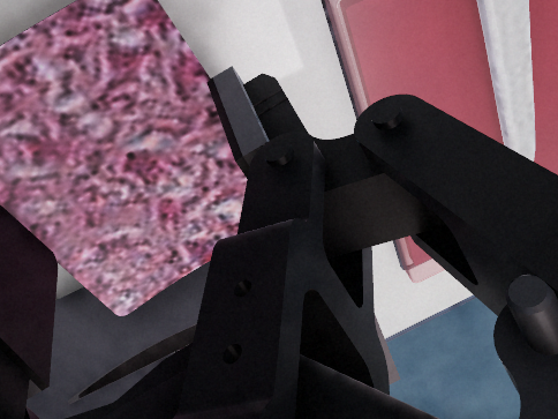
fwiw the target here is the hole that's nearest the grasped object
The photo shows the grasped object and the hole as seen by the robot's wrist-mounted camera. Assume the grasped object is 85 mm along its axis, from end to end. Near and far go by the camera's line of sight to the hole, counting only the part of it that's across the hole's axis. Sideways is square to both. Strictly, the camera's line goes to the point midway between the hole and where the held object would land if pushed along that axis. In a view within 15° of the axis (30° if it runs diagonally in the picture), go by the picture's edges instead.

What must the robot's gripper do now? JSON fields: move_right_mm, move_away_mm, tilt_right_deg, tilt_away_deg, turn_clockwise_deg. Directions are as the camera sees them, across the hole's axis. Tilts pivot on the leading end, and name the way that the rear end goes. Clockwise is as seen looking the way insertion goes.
{"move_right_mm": -18.9, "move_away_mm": -0.7, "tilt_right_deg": 6, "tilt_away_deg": -4, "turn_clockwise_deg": 0}
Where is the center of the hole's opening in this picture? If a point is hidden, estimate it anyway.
[175, 342]
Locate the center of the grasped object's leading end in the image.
[210, 263]
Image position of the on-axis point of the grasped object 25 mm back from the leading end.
[164, 210]
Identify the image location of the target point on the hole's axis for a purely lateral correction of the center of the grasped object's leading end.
[153, 313]
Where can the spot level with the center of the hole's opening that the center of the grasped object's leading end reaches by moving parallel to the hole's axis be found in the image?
[229, 294]
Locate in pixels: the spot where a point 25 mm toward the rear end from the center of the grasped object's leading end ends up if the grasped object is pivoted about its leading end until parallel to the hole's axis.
[176, 208]
